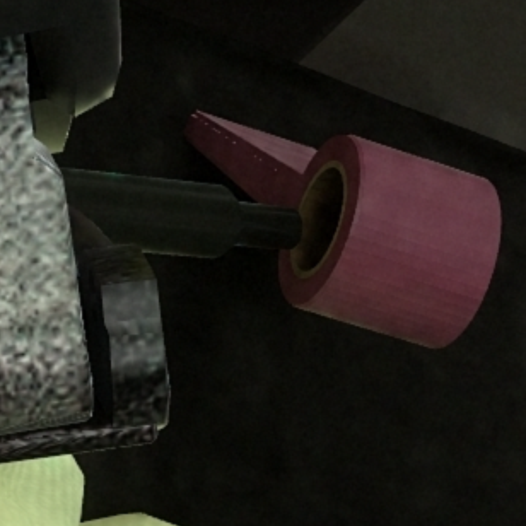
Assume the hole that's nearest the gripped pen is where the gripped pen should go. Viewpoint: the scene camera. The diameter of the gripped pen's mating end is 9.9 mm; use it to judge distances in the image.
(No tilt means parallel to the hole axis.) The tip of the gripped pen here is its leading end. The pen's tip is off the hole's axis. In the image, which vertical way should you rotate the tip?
Down

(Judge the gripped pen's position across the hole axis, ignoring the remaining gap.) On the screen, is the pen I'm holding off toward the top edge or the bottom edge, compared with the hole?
bottom

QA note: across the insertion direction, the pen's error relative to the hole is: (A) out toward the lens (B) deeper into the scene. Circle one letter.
B

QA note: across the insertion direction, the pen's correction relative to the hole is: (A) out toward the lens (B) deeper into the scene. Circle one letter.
A

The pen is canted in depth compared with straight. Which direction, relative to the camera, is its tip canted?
Away from the camera

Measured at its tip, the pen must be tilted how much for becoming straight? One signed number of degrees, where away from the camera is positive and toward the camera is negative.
-19°

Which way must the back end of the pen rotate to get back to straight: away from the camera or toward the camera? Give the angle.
Away from the camera, 19°
